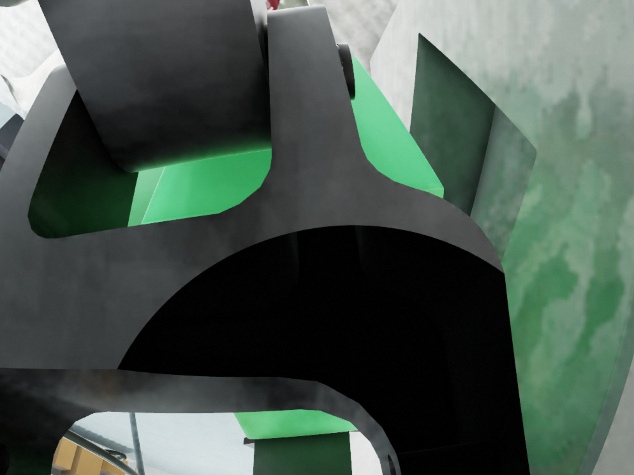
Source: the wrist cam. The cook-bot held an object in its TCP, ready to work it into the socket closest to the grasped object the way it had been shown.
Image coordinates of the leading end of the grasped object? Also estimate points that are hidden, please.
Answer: (388, 233)
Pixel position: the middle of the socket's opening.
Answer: (431, 221)
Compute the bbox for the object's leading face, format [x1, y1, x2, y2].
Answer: [356, 55, 444, 424]
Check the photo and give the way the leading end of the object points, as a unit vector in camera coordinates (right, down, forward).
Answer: [0.99, -0.12, -0.10]
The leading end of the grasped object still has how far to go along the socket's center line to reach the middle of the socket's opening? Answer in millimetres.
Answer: 8.5 mm
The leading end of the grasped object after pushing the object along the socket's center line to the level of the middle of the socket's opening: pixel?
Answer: (425, 235)
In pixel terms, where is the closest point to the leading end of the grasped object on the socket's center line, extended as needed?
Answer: (392, 220)
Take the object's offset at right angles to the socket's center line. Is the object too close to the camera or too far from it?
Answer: Too far
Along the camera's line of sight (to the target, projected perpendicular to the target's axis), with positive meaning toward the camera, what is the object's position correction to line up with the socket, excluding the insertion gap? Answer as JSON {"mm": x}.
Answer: {"mm": 5.0}
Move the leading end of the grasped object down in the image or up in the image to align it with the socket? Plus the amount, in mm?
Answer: 2.9 mm up
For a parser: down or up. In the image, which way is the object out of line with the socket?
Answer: down
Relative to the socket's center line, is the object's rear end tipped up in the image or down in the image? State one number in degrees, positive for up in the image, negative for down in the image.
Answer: -8
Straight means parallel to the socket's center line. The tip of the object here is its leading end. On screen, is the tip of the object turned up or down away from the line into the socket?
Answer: up
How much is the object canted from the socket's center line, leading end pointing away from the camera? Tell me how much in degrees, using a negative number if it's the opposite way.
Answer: 1
